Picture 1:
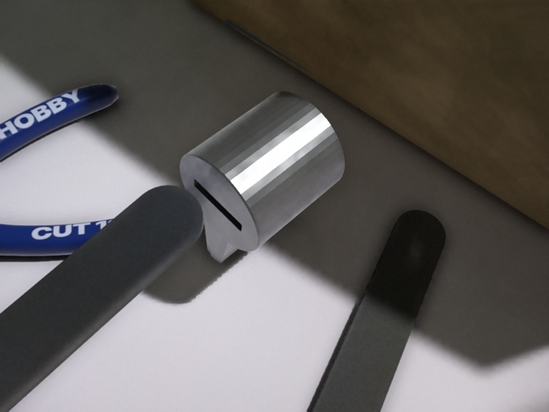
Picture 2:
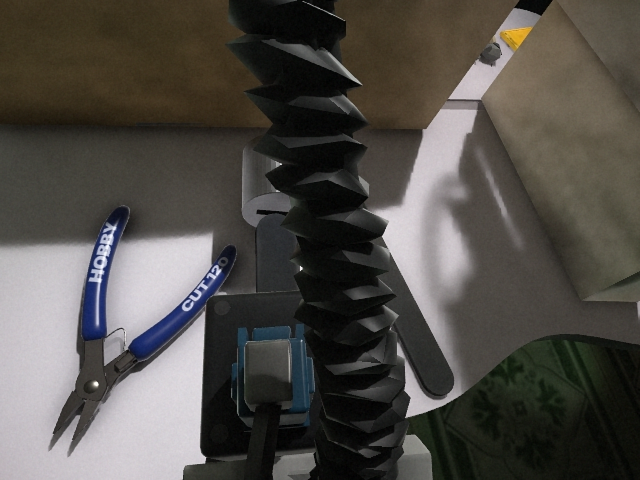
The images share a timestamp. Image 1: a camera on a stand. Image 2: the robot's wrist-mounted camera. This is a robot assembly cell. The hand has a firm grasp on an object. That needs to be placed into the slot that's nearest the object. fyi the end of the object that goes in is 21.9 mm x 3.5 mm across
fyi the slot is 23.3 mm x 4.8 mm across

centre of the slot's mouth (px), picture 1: [217, 205]
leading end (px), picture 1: [193, 196]
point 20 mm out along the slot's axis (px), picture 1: [170, 240]
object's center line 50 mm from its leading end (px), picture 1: [63, 310]
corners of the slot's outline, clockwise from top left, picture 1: [194, 178], [242, 225], [241, 232], [194, 185]
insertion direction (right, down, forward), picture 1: [0.70, -0.57, 0.43]
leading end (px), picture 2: [276, 214]
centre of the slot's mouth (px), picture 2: [277, 213]
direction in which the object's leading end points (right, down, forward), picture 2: [-0.06, -0.93, 0.37]
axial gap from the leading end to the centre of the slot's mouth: 8 mm
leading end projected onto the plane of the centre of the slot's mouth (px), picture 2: [275, 202]
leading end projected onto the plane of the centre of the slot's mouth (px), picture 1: [213, 182]

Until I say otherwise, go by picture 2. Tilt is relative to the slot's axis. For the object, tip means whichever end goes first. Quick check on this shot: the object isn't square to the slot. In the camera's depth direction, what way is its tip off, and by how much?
Toward the camera, 8°

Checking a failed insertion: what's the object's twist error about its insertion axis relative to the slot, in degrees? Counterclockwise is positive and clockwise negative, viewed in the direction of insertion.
-3°

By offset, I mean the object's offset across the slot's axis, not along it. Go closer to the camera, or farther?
Farther.

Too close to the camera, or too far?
Too close.
